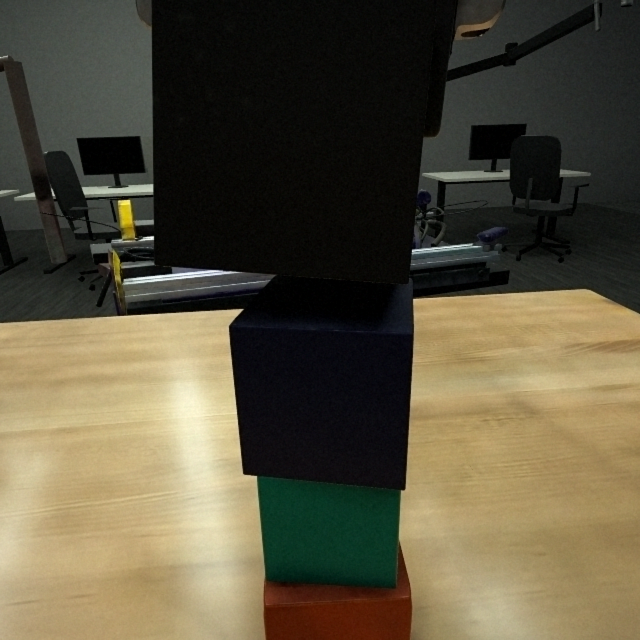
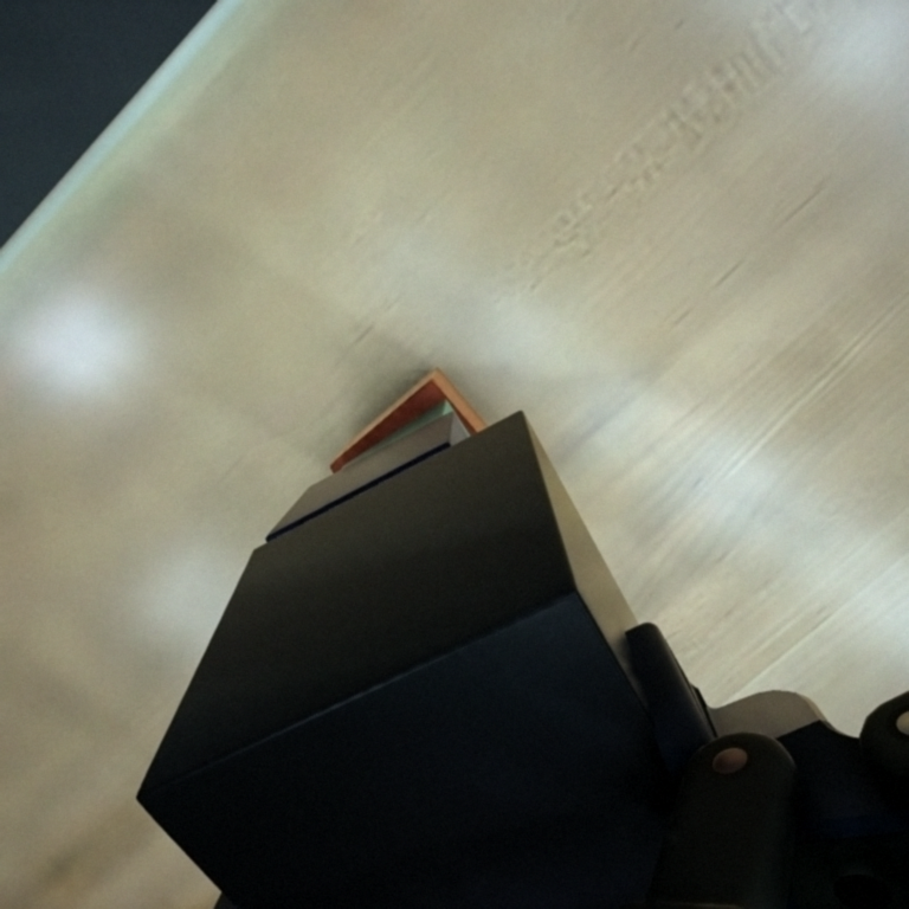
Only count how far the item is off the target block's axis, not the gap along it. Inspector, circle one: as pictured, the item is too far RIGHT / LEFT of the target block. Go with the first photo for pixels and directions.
Left
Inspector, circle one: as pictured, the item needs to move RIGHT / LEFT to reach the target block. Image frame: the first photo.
Right
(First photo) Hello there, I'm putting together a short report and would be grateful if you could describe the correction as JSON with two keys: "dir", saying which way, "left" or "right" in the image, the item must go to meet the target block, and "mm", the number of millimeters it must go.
{"dir": "right", "mm": 9}
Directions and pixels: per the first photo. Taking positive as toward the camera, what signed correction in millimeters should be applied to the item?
+8 mm
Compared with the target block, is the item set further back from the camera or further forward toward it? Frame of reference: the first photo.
Further back
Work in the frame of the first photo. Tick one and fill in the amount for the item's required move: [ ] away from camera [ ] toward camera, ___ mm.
Toward camera, 8 mm
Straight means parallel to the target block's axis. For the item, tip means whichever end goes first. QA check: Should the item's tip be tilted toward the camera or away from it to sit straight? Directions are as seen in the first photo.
The tip should be tilted 9° away from the camera.
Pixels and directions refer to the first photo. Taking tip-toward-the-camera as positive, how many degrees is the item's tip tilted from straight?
9 degrees
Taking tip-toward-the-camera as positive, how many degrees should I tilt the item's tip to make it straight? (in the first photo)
-9 degrees
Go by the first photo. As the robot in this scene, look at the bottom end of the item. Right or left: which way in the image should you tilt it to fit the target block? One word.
right
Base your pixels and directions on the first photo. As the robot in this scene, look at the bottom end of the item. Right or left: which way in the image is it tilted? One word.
left
